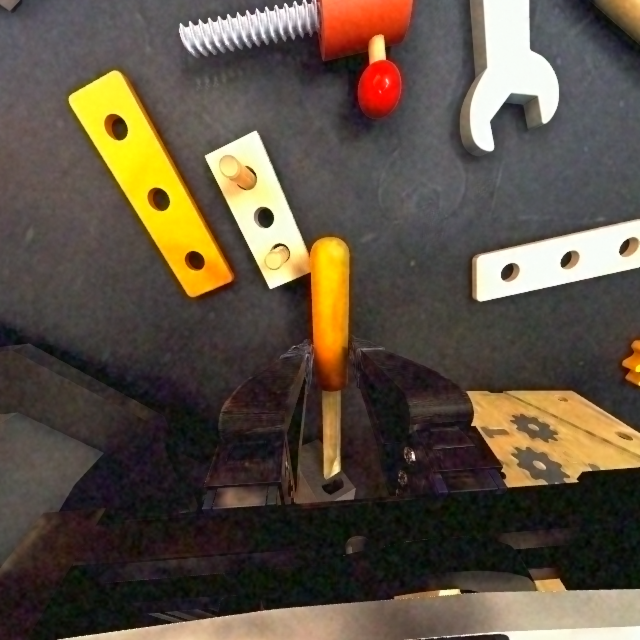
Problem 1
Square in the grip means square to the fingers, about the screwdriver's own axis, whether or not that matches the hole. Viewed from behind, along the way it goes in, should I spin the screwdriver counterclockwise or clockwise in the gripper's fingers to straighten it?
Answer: clockwise

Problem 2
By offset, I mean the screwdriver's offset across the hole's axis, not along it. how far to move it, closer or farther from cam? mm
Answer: closer, 6.7 mm

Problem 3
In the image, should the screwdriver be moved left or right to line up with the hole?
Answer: Right

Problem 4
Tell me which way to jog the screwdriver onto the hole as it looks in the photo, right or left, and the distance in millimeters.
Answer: Right, 1.2 millimeters

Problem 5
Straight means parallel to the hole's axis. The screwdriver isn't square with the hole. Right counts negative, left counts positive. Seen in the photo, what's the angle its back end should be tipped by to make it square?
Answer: -6°
